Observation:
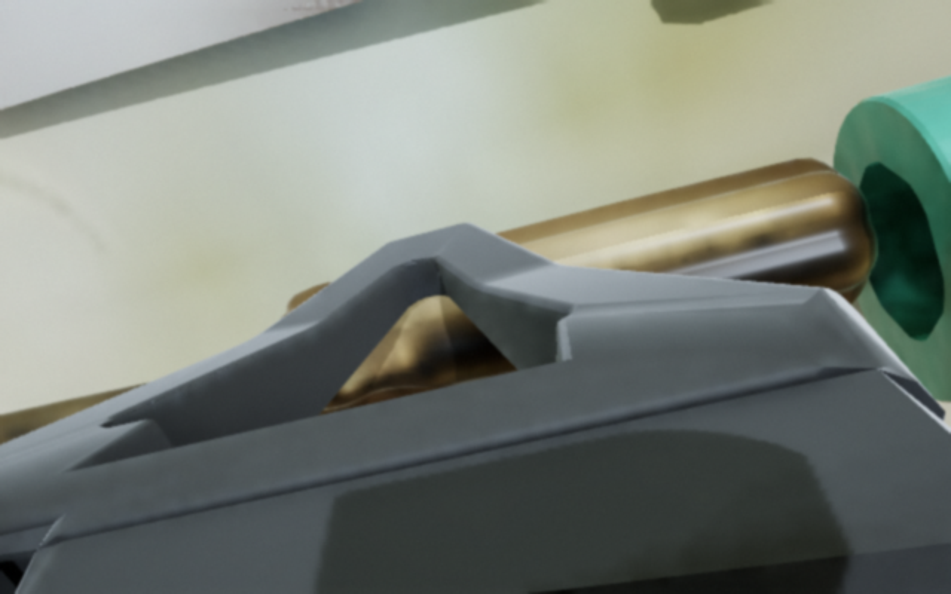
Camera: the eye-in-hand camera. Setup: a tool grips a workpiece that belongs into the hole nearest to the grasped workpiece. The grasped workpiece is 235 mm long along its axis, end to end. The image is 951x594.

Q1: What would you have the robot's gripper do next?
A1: Shift the workpiece 4.7 mm toward the bottom of the picture and 2.2 mm to the near side. Then guide it straight in.
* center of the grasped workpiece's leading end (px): (864, 223)
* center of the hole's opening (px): (894, 251)
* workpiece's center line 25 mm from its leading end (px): (685, 267)
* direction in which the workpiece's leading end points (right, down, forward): [0.96, -0.24, -0.15]
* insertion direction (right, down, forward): [0.96, -0.24, -0.15]
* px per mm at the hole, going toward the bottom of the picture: 7.4
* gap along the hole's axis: 2.0 mm
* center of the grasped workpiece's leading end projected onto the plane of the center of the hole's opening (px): (879, 220)
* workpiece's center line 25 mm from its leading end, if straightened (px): (685, 268)
